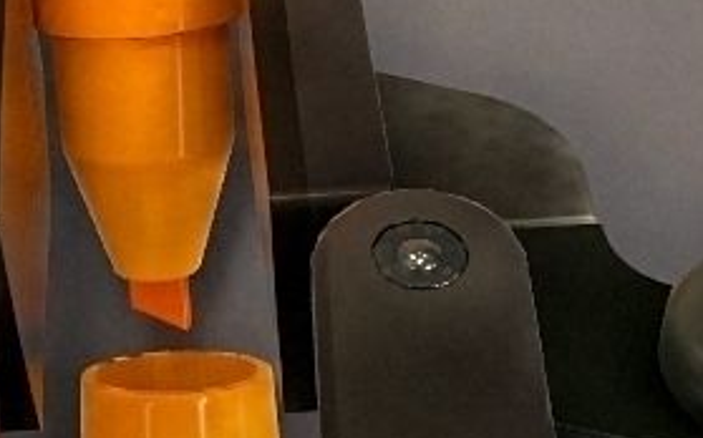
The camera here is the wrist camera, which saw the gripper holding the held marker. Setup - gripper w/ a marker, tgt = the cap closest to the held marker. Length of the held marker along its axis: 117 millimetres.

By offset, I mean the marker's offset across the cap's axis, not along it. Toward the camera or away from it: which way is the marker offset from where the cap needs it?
Toward
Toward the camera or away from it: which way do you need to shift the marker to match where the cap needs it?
Away
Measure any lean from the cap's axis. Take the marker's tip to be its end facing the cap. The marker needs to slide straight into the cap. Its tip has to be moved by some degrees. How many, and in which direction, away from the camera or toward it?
9 degrees, toward the camera.
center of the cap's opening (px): [175, 371]
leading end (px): [168, 326]
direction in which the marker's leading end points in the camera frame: [0.10, 0.96, 0.25]
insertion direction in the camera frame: [0.06, 0.99, 0.10]
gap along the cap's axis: 4 mm
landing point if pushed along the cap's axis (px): [171, 377]
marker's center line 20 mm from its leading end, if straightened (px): [155, 85]
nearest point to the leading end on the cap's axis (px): [173, 321]
